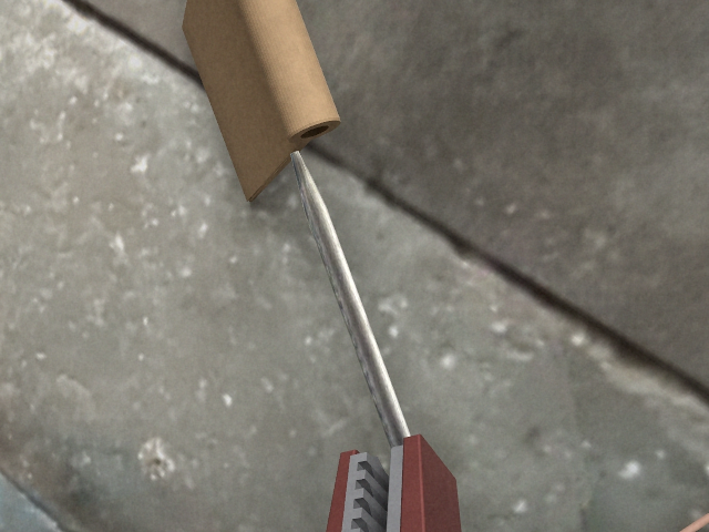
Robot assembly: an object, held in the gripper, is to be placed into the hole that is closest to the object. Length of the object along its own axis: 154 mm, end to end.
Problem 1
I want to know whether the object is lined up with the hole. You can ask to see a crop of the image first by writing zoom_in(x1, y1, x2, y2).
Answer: zoom_in(230, 80, 400, 250)
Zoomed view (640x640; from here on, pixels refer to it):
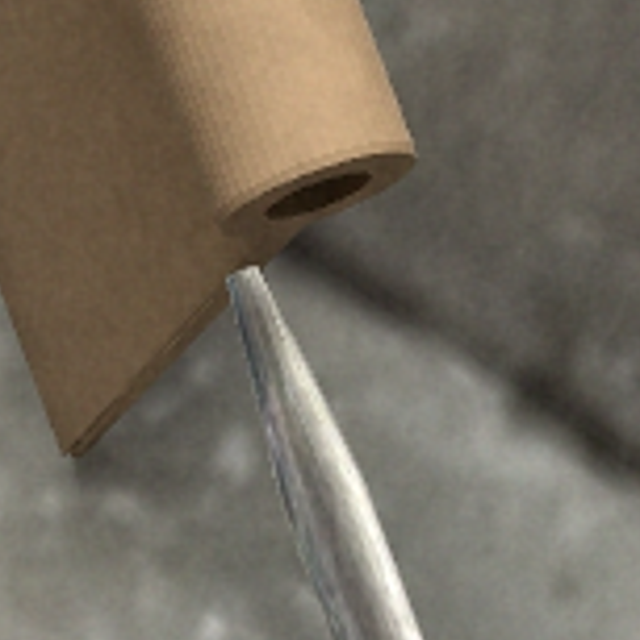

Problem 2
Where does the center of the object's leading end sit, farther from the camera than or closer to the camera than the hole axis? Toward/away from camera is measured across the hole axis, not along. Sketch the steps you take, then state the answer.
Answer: Leading end at (242, 273), hole at (318, 195)
Gap along the axis ≈ 0.9 mm
Pushed straight in, it lands at (237, 259)
Its miss has a component of 31.9 px farther from the camera
Scale that way ≈ 3.84 px/mm
Offset = 31.9 / 3.84 = 8.3 mm
Answer: farther

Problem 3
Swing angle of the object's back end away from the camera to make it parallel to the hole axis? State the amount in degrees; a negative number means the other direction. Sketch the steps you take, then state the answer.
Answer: If it were straight, the object would be seen about 78° from end-on
It's seen about 78° from end-on
Its back end leans 78 - 78 = 0°
Answer: 0

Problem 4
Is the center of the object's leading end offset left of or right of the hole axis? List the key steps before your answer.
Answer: Leading end at (242, 273), hole at (318, 195)
Gap along the axis ≈ 0.9 mm
Pushed straight in, it lands at (237, 259)
Its miss has a component of 98.5 px left
Scale that way ≈ 17.27 px/mm
Offset = 98.5 / 17.27 = 5.7 mm
Answer: left
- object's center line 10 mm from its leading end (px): (300, 429)
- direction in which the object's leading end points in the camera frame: [-0.35, -0.94, 0.00]
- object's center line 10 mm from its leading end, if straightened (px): (301, 429)
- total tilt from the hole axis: 1 deg
